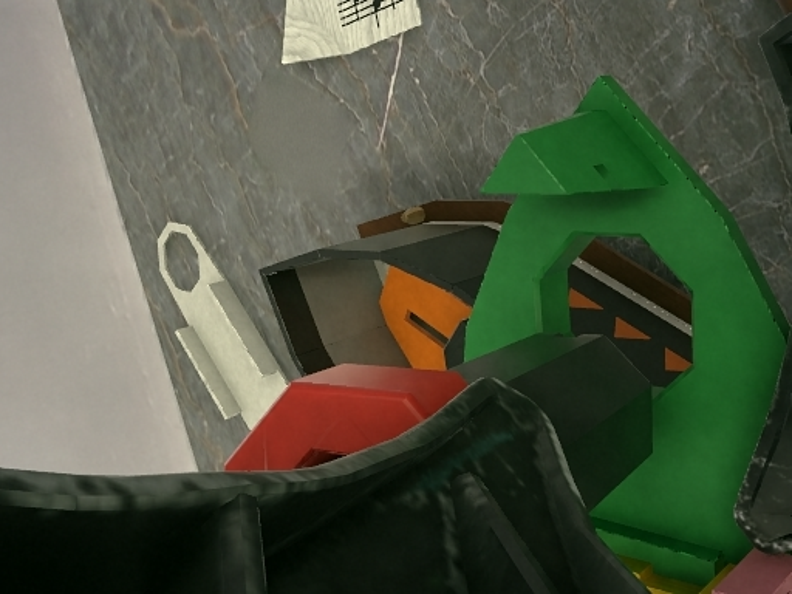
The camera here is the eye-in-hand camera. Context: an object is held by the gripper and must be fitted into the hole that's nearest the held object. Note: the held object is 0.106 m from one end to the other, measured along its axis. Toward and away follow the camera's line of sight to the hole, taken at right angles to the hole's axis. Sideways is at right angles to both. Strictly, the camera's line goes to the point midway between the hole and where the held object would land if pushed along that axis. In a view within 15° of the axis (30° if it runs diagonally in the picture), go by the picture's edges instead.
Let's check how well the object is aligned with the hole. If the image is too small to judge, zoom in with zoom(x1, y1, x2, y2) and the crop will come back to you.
zoom(312, 114, 792, 594)
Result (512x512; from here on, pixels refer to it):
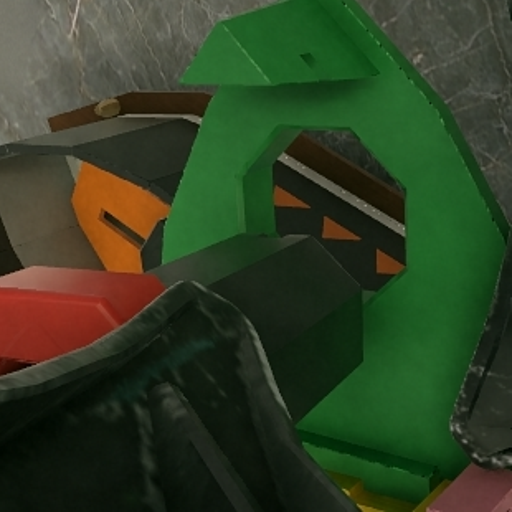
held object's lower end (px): [283, 314]
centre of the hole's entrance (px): [317, 220]
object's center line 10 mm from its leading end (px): [268, 323]
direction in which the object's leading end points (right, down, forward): [0.52, -0.13, 0.85]
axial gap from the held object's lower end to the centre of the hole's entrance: 12.7 mm
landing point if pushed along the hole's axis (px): [310, 299]

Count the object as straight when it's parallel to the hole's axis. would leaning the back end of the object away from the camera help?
yes

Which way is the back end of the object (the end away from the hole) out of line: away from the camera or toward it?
Toward it

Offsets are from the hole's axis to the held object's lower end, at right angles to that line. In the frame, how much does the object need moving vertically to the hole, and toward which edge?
16.6 mm, toward the top edge

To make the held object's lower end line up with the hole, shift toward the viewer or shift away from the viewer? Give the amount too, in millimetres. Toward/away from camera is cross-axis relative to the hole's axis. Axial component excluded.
12.9 mm toward

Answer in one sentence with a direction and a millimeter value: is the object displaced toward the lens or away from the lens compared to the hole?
It is displaced 12.9 mm away from the lens.
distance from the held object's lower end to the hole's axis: 21.0 mm
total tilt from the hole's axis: 13°
